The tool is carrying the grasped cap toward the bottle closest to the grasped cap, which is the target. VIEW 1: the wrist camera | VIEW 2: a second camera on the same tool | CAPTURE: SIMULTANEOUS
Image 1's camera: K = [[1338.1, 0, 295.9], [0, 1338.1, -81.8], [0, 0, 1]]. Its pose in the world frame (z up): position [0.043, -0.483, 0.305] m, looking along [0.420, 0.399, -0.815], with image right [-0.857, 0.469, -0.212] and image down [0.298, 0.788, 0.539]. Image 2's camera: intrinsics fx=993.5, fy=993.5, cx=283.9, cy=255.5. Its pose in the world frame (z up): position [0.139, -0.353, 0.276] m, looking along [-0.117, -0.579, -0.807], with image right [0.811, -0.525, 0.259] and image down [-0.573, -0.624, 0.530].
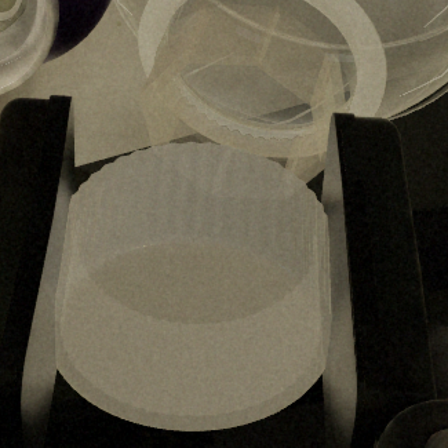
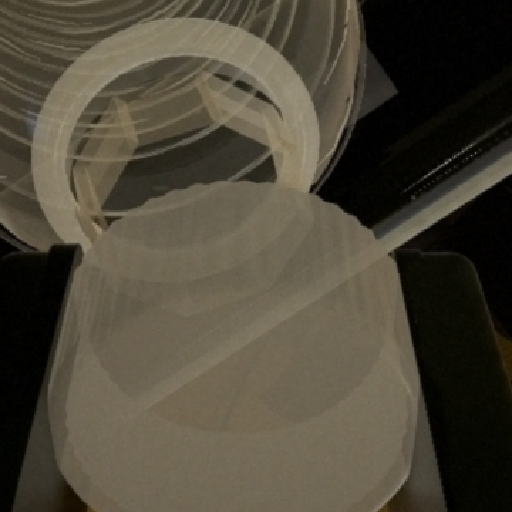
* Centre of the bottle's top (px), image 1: [235, 129]
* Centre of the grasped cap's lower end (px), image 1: [196, 242]
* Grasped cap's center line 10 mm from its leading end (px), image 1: [191, 316]
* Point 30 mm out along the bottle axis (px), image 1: [161, 330]
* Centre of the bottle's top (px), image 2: [201, 218]
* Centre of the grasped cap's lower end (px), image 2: [238, 326]
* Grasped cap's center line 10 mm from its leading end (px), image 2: [238, 407]
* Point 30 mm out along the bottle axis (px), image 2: [277, 416]
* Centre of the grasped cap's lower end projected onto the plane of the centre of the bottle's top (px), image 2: [198, 219]
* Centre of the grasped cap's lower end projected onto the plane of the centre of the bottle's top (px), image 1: [238, 129]
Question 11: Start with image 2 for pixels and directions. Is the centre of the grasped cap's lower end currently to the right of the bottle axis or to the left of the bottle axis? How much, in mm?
0 mm
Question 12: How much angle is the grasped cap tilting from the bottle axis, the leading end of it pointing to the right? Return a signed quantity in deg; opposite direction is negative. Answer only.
13
